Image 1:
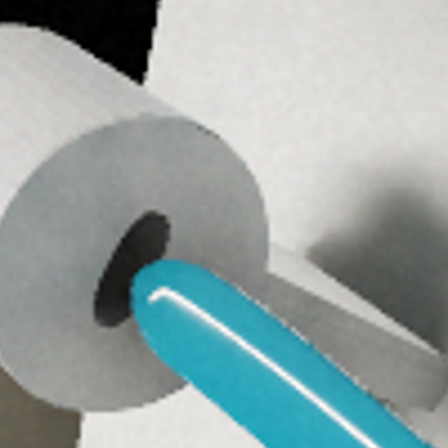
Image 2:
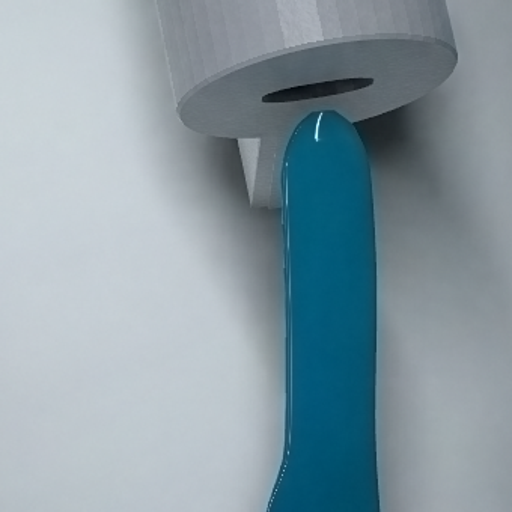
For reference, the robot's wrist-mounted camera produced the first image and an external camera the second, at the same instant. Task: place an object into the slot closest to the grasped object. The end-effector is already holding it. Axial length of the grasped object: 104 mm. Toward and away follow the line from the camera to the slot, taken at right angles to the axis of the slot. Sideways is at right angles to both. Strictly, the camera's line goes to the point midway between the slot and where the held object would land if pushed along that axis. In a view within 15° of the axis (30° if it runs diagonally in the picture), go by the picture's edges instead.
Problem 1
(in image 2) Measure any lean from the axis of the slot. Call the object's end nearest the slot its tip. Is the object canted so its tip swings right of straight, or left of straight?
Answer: Right
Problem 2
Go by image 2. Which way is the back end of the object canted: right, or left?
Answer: It's canted left.
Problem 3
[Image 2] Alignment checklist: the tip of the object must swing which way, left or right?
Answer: left
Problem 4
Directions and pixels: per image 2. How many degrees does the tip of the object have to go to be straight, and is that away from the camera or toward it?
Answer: 24°, away from the camera
